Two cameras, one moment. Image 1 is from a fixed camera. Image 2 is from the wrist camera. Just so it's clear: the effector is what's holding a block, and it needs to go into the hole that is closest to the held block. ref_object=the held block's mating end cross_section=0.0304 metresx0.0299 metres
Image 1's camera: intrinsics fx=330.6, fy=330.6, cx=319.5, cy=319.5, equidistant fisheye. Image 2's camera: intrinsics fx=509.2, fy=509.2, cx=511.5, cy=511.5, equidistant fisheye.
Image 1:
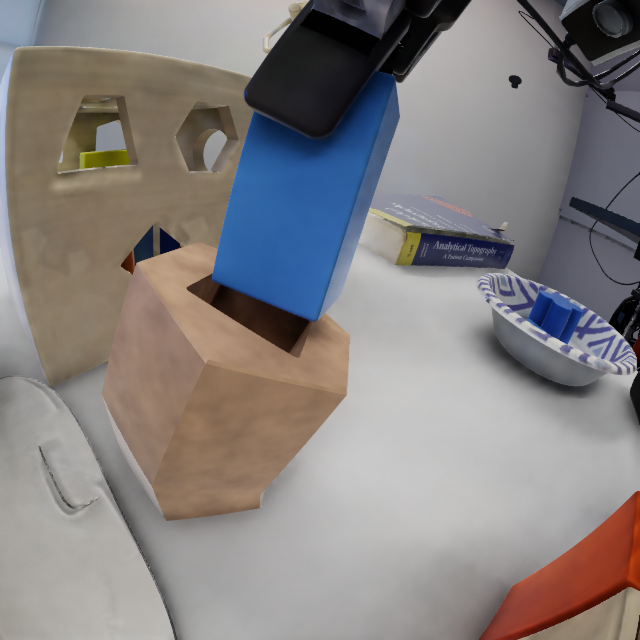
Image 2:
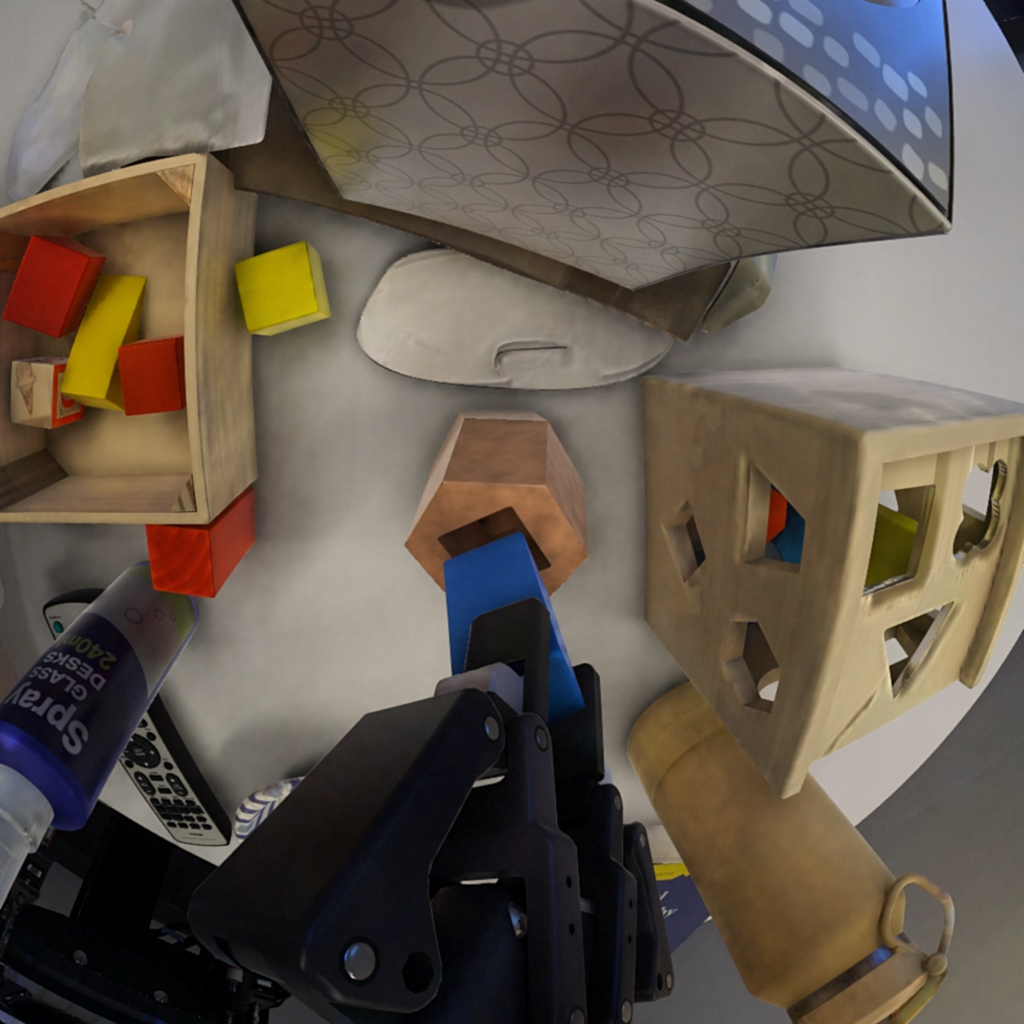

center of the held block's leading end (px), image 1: [281, 289]
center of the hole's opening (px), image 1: [258, 303]
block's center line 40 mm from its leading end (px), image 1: [324, 151]
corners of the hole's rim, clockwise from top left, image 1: [184, 288], [231, 262], [315, 315], [298, 360]
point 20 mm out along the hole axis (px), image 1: [295, 239]
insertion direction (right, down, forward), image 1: [-0.52, 0.78, 0.35]
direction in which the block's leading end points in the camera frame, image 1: [-0.30, 0.88, 0.36]
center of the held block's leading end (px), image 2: [496, 576]
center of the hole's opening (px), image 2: [494, 552]
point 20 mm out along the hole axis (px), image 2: [488, 591]
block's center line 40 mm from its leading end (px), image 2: [511, 653]
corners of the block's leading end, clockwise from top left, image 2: [441, 560], [521, 529], [547, 590], [474, 617]
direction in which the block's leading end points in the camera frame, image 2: [-0.14, -0.49, 0.86]
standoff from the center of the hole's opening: 4.4 mm
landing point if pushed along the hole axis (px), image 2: [497, 567]
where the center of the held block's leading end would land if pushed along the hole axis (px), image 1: [274, 301]

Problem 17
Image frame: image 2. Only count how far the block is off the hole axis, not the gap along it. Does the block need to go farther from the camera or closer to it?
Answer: Closer to the camera, by 7.4 mm.

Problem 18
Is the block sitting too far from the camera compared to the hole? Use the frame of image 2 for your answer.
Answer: Yes

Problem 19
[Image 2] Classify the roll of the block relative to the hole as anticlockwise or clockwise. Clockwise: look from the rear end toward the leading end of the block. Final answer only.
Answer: clockwise

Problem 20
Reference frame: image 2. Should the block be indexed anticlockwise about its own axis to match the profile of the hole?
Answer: yes

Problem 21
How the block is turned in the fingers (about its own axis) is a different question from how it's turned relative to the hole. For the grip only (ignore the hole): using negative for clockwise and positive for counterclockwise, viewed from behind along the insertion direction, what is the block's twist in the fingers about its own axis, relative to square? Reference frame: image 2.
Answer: -10°

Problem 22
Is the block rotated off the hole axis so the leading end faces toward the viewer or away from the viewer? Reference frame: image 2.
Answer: away

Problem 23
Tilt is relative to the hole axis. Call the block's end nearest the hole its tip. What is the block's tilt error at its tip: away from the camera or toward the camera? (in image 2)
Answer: The tip is off by 9° away from the camera.

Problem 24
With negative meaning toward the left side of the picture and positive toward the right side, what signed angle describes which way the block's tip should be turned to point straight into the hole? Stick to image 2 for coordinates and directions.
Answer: +11°
